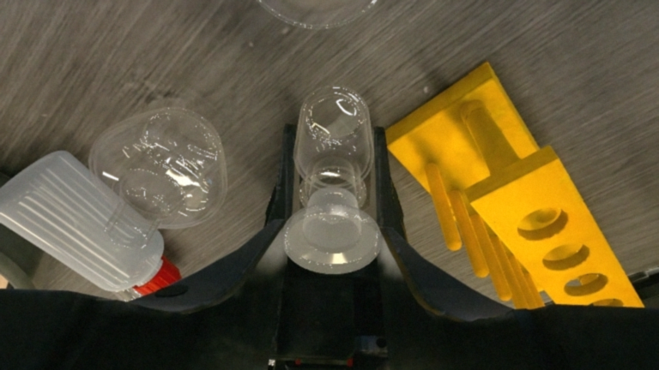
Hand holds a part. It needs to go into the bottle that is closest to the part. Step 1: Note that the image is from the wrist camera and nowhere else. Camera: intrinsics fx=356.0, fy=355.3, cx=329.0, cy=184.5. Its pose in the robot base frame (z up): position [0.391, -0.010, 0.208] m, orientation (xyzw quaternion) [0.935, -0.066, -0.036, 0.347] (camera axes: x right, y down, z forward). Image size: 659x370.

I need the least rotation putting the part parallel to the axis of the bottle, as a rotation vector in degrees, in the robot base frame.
[1, 1, 0]
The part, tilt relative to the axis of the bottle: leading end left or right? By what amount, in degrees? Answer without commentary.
1° right
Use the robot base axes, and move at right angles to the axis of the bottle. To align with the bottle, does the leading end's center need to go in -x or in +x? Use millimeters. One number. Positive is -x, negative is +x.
2.0
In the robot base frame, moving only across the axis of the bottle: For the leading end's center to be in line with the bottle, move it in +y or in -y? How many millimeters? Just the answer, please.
11.1 mm -y
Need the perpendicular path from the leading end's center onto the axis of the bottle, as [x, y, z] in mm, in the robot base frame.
[-2.0, -11.1, 0.0]
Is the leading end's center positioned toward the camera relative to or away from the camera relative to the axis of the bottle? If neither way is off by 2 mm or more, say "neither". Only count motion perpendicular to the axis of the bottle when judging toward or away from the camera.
toward
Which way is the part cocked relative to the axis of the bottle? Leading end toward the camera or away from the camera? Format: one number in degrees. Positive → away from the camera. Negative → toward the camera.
1
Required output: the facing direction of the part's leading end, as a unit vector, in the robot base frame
[0.01, -0.02, -1.00]
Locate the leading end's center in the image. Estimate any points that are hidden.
[333, 205]
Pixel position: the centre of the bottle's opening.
[332, 196]
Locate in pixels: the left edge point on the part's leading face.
[308, 204]
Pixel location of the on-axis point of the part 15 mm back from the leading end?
[331, 230]
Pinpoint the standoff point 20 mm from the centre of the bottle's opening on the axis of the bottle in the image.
[331, 226]
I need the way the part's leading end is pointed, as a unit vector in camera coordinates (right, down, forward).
[0.04, -0.64, 0.77]
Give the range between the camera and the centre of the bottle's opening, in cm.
17.5 cm
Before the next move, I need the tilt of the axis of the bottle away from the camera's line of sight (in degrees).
43
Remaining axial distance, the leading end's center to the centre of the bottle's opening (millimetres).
17.7 mm
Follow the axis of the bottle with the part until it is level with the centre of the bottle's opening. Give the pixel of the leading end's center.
[333, 178]
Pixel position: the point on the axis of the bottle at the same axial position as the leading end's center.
[332, 223]
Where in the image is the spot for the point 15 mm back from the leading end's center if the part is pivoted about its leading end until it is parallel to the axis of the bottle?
[332, 231]
